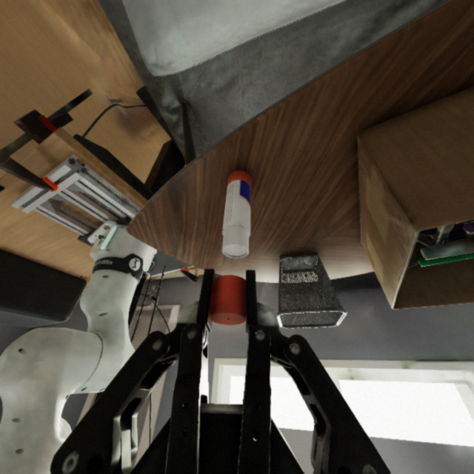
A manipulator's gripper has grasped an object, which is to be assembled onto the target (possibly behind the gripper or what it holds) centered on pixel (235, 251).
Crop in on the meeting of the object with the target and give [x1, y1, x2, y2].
[180, 220, 310, 350]
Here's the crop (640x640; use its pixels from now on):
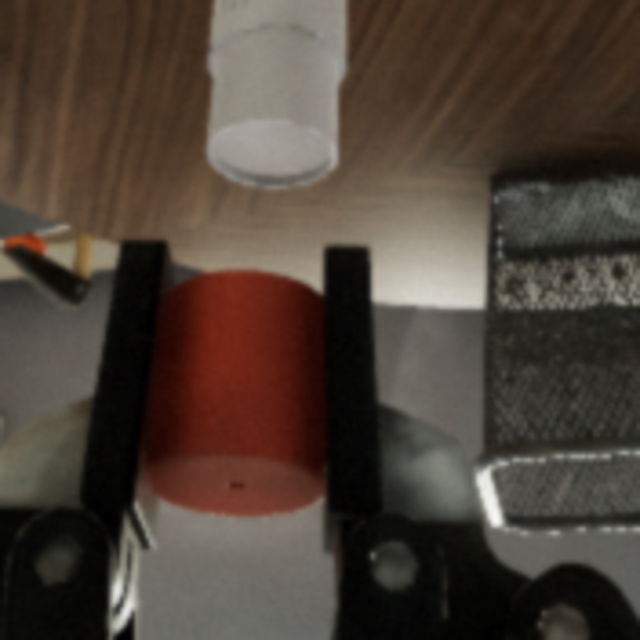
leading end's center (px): [247, 314]
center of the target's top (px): [271, 155]
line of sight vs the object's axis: 61 degrees
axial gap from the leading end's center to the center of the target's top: 29.9 mm
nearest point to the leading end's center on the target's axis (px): [263, 319]
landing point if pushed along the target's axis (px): [258, 149]
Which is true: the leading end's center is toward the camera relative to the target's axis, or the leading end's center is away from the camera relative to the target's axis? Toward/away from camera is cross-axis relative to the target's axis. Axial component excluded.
toward
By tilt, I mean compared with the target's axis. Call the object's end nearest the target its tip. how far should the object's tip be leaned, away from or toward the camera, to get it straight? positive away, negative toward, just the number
-7°
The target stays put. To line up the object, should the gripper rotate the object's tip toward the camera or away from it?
Rotate the tip 7° toward the camera.
